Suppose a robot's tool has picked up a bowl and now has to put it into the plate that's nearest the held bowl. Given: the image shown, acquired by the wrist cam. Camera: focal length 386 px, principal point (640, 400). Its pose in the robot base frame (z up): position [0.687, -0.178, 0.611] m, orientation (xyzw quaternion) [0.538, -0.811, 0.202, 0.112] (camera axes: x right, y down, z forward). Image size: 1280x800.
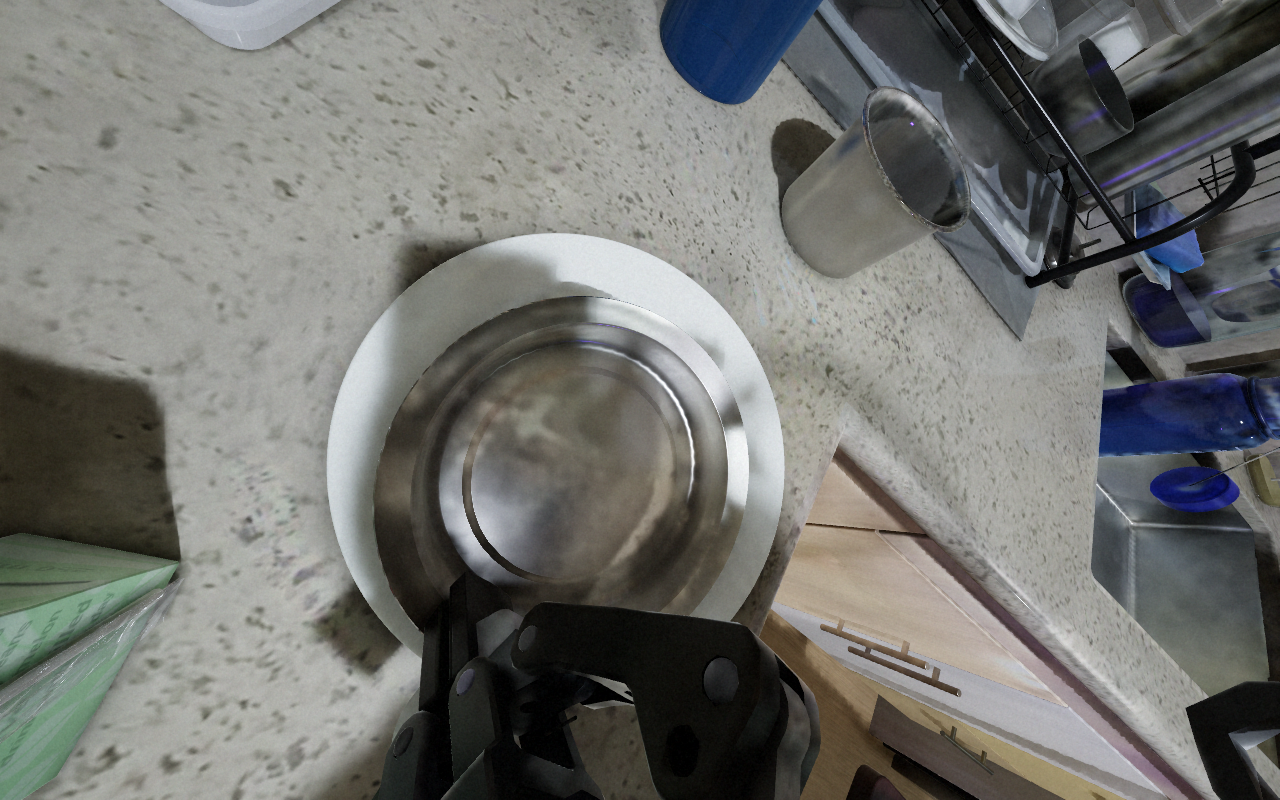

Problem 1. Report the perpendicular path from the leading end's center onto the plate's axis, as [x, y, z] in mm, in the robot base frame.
[7.4, -26.5, 0.0]
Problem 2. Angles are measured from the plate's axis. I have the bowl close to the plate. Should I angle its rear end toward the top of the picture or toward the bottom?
Top
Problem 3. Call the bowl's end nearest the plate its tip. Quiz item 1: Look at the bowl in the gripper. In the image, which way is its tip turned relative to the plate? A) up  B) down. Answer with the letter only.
A
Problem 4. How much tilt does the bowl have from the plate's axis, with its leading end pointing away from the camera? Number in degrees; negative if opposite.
-0.4
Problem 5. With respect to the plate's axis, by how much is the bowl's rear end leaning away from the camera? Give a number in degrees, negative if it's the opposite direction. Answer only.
0.4
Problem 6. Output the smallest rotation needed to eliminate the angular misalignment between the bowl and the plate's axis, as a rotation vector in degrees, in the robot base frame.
[2, 12, 0]
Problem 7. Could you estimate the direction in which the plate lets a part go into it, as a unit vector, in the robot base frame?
[0.00, 0.00, -1.00]
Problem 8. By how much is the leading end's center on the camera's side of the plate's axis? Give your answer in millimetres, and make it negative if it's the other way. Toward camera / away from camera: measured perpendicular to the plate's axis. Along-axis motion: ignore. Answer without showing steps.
24.8
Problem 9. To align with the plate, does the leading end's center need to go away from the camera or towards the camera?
away
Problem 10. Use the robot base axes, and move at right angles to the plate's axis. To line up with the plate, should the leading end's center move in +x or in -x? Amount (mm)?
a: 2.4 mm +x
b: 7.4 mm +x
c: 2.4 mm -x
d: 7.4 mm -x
b
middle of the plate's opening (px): (616, 438)
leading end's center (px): (582, 473)
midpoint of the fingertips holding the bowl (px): (470, 599)
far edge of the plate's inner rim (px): (769, 400)
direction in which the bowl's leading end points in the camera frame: [-0.45, 0.00, 0.89]
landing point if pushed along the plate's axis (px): (573, 474)
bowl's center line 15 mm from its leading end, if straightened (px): (593, 472)
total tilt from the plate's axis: 12.0°
